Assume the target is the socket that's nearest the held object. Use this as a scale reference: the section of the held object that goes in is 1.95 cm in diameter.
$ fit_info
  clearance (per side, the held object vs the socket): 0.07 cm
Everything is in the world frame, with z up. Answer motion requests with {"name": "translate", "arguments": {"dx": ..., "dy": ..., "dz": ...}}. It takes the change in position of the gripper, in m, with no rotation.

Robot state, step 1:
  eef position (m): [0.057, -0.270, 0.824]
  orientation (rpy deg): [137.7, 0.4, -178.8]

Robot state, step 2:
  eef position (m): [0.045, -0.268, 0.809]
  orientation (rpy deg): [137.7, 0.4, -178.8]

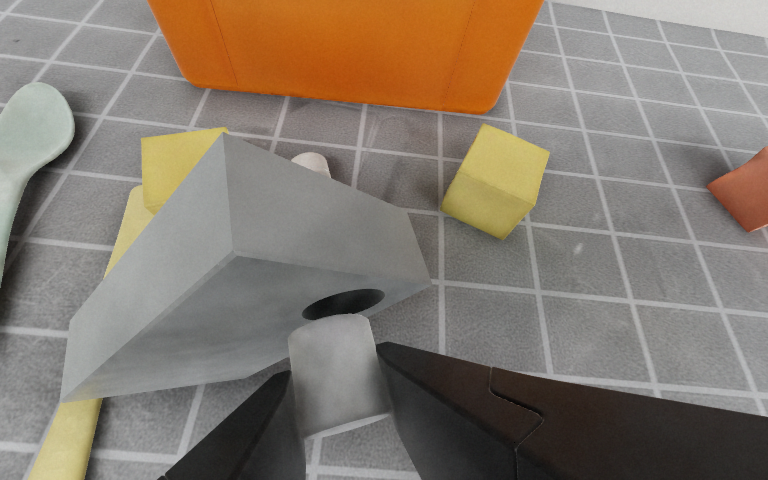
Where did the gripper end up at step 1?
[0.057, -0.270, 0.824]
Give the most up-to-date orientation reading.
[137.7, 0.4, -178.8]
